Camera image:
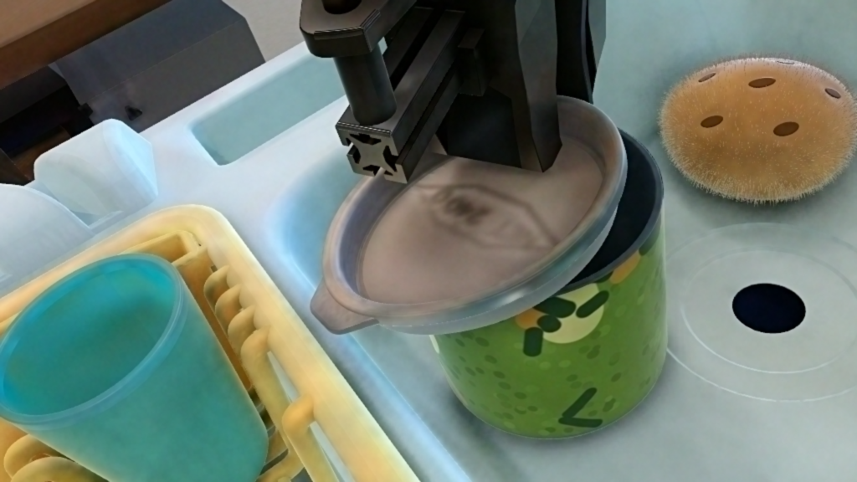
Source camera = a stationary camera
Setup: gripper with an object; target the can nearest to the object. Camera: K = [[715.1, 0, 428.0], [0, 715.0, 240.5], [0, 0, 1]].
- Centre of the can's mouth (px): [519, 195]
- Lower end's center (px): [479, 226]
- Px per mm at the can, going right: 4.4
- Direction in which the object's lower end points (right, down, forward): [0.42, 0.70, 0.58]
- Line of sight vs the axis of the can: 48°
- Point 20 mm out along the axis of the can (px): [505, 126]
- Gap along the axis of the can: 8.4 mm

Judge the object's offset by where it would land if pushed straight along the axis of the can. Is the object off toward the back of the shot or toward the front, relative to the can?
Toward the front

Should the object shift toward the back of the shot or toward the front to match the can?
Toward the back

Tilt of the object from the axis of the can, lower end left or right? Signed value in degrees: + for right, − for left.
10

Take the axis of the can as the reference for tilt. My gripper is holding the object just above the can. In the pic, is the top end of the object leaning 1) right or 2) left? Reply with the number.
2

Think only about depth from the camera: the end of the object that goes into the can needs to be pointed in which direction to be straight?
Away from the camera
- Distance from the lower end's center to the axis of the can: 18.8 mm
